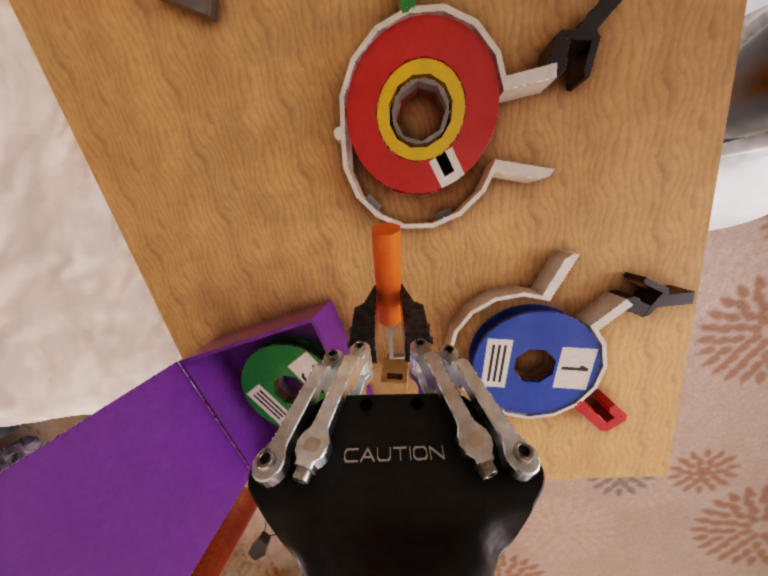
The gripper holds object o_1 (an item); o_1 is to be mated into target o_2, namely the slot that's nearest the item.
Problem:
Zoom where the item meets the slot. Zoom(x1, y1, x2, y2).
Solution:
zoom(360, 300, 460, 400)
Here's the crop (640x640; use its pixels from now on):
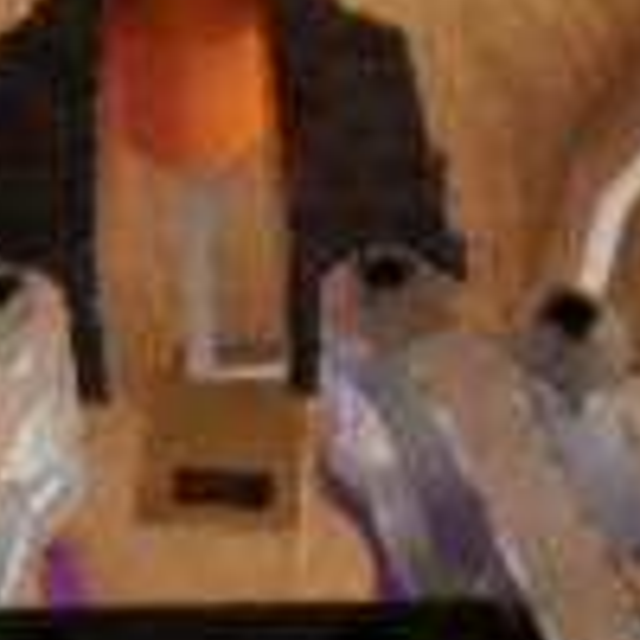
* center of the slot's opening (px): (221, 488)
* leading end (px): (235, 364)
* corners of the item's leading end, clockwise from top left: (185, 351), (282, 346), (286, 376), (187, 381)
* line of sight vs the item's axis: 35.4°
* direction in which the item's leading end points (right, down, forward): [0.05, 0.79, 0.62]
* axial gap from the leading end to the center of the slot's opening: 26 mm
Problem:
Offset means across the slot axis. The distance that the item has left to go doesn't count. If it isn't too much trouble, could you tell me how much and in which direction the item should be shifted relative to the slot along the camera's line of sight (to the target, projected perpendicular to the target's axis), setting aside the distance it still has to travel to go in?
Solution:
3 mm toward the camera
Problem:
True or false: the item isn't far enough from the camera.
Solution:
False
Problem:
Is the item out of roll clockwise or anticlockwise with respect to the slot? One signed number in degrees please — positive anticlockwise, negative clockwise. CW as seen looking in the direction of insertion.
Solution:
7.5
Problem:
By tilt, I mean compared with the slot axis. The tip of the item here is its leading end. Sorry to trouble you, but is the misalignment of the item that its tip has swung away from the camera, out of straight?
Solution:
Yes
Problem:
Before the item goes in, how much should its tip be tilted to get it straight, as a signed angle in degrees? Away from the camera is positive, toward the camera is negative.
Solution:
-2.3°
